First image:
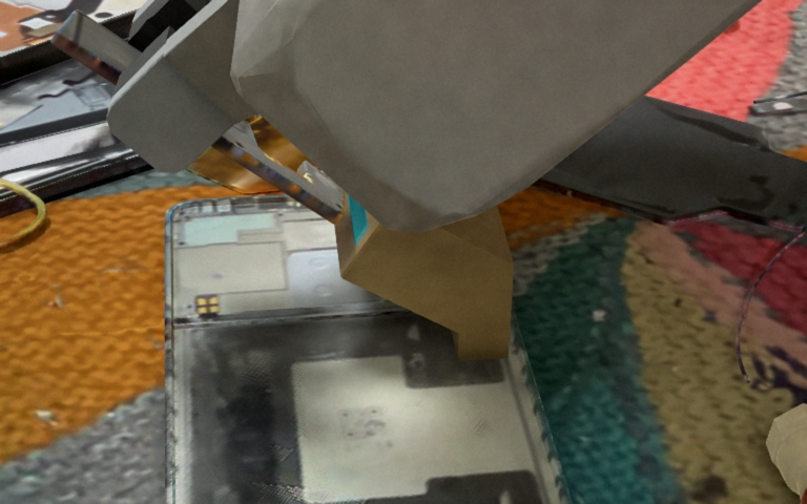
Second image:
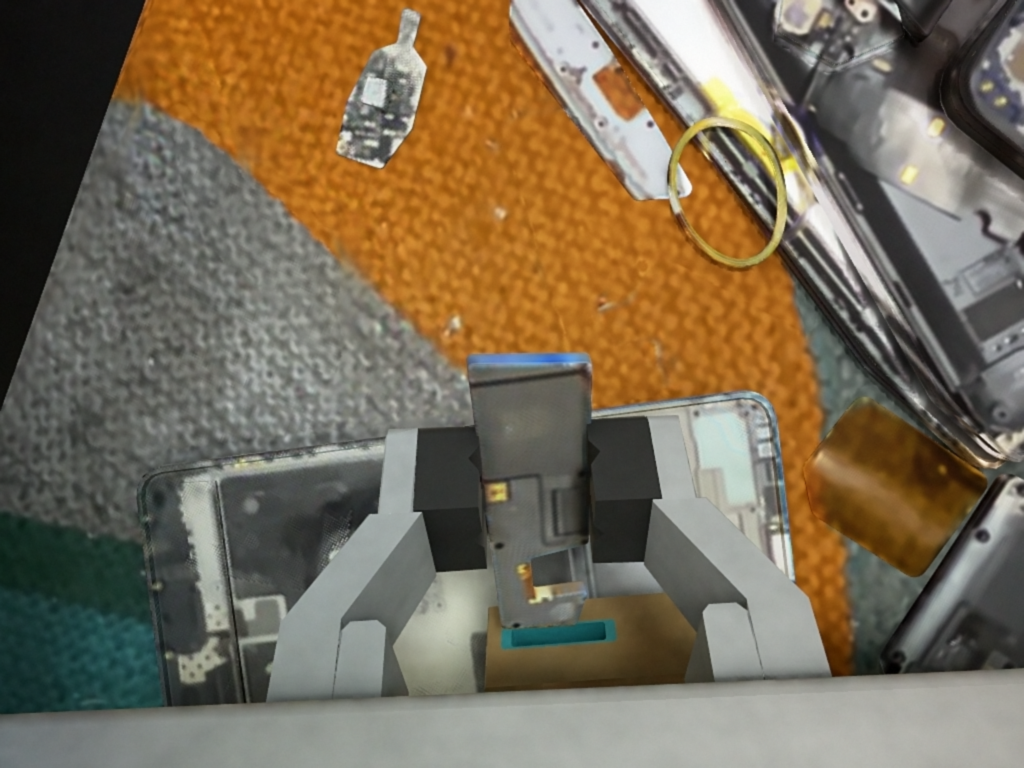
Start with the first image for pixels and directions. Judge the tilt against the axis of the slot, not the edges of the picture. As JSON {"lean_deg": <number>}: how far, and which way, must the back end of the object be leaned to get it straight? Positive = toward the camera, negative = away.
{"lean_deg": 3}

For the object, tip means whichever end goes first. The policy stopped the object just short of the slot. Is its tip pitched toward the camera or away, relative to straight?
Its tip is pitched toward the camera.

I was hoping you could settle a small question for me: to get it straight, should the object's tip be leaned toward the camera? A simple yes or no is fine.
No

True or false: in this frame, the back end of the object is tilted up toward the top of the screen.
True

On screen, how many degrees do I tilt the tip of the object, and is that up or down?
7°, up

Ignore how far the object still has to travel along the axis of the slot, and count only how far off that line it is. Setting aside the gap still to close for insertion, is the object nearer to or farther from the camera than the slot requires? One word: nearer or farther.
nearer

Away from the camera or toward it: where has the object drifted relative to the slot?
Toward it

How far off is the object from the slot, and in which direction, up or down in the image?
1.4 mm down

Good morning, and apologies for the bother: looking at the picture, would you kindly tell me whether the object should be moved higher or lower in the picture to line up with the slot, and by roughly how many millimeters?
Higher, by 1.4 mm

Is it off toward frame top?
No
